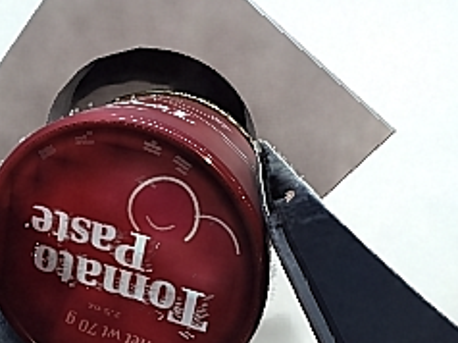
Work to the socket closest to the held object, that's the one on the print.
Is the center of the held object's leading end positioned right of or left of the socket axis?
right

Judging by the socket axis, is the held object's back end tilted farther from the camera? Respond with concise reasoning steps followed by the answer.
Leading end at [161, 198]
30 mm back along its center line: [125, 245]
If it were straight, that would be at [151, 262]
The difference has a component of 9.0 px closer to the camera
At about 4.71 px/mm, that's 9.0 / 4.71 = 1.9 mm
Its back end leans asin(1.9 / 30) = 4° that way, so its leading end points farther from the camera
Final answer: no

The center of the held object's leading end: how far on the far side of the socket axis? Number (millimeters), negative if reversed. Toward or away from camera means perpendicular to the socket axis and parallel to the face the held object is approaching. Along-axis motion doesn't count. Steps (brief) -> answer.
Leading end at [161, 198], socket at [150, 157]
Gap along the axis ≈ 7.3 mm
Pushed straight in, it lands at [163, 187]
Its miss has a component of 26.9 px farther from the camera
Scale that way ≈ 3.54 px/mm
Offset = 26.9 / 3.54 = 7.6 mm
Final answer: 7.6

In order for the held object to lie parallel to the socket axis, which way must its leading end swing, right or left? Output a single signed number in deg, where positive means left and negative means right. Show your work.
Leading end at [161, 198]
30 mm back along its center line: [125, 245]
If it were straight, that would be at [151, 262]
The difference has a component of 29.1 px left
At about 5.36 px/mm, that's 29.1 / 5.36 = 5.4 mm
Its back end leans asin(5.4 / 30) = 10° that way, so its leading end points right
Final answer: 10

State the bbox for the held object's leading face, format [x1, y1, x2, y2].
[62, 89, 273, 297]

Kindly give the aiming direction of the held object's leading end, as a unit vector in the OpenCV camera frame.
[0.26, -0.20, 0.95]

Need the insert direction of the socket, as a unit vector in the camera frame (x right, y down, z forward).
[0.09, -0.30, 0.95]

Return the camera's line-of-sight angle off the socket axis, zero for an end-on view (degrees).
19

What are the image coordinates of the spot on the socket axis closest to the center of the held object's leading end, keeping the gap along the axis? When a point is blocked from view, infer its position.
[147, 166]
